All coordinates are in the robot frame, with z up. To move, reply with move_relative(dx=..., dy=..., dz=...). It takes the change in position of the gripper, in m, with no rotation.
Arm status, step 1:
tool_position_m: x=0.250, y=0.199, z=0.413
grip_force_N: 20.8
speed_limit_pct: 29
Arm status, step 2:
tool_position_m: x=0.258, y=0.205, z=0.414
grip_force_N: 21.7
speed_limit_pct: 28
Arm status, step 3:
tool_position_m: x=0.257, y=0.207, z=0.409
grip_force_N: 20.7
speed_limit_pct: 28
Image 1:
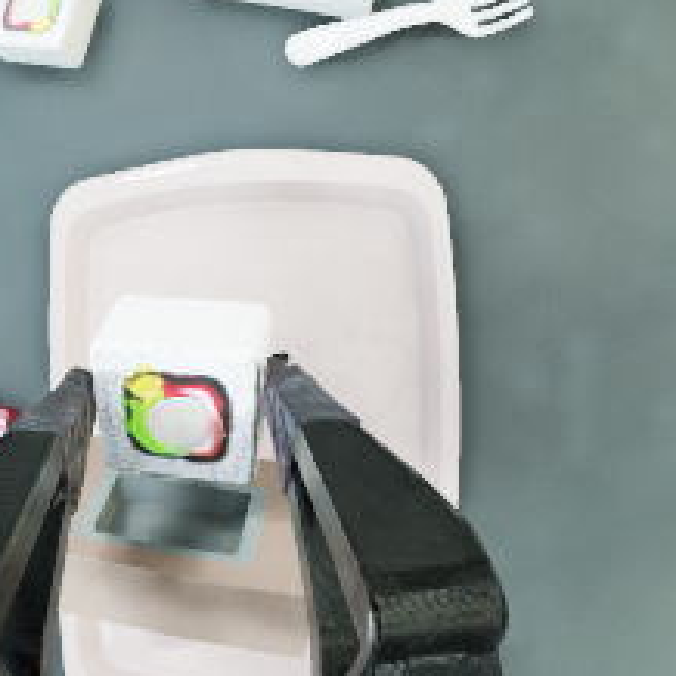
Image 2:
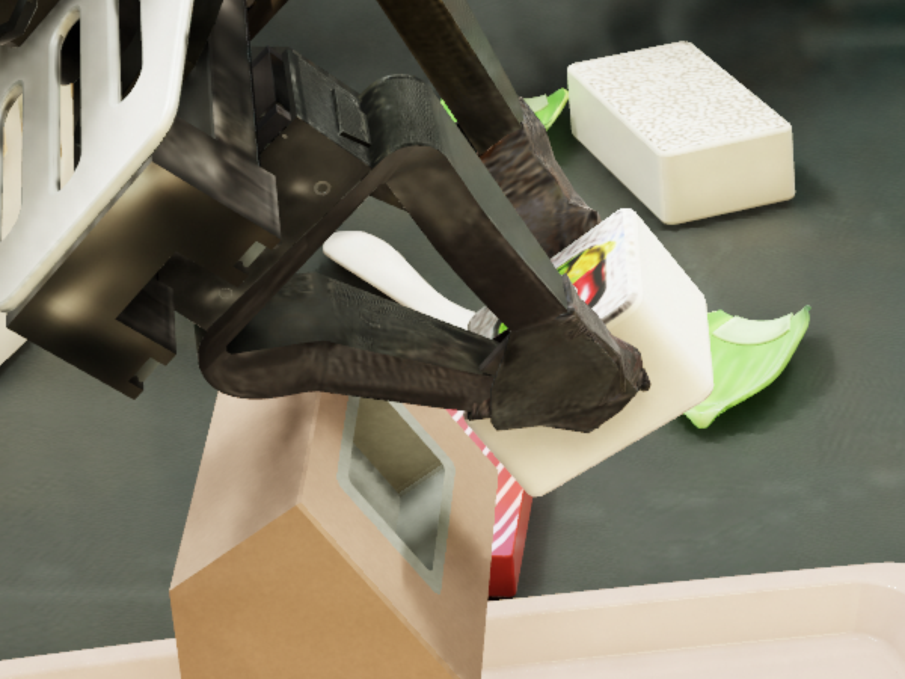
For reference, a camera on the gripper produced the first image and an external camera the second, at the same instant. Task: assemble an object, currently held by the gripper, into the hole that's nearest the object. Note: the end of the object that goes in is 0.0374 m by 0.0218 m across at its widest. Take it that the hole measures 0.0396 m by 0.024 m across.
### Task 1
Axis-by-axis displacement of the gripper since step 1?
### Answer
x=0.007, y=0.008, z=-0.004

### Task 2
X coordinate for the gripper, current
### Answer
0.257
